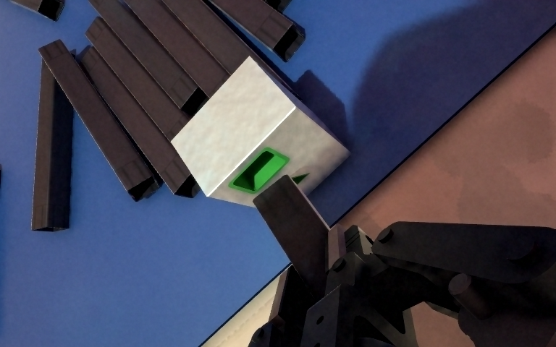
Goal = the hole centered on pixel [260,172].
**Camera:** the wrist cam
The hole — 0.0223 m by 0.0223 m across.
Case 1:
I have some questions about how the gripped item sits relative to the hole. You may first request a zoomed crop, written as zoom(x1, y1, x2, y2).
zoom(180, 130, 350, 300)
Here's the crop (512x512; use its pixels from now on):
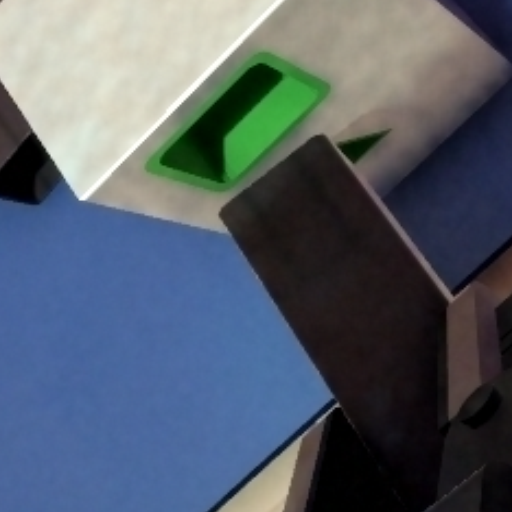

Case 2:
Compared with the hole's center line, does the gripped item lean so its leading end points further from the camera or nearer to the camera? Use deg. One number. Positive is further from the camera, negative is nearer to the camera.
6

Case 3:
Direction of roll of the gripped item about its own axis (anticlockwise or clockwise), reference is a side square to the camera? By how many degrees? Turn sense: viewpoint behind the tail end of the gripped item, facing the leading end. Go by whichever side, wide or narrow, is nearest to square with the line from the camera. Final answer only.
Anticlockwise, 6°

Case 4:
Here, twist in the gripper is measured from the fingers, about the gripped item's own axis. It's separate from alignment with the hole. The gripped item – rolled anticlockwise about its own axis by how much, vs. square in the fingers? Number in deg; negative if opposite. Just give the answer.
-14

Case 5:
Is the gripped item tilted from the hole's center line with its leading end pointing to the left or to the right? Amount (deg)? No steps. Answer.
Right, 2°

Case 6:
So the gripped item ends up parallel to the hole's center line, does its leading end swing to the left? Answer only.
Yes

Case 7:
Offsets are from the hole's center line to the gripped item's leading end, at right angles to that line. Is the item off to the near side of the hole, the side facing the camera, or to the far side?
far

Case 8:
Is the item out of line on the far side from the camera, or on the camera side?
On the far side from the camera, 12.6 mm.

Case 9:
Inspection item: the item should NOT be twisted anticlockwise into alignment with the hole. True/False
False

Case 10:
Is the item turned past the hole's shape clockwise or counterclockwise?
clockwise
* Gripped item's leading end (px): [291, 193]
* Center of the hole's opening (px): [241, 126]
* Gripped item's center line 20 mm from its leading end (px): [356, 287]
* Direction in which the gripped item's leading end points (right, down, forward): [-0.50, -0.69, 0.53]
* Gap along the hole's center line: 8.8 mm
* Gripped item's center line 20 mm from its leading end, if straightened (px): [363, 287]
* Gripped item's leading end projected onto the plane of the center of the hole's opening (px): [262, 155]
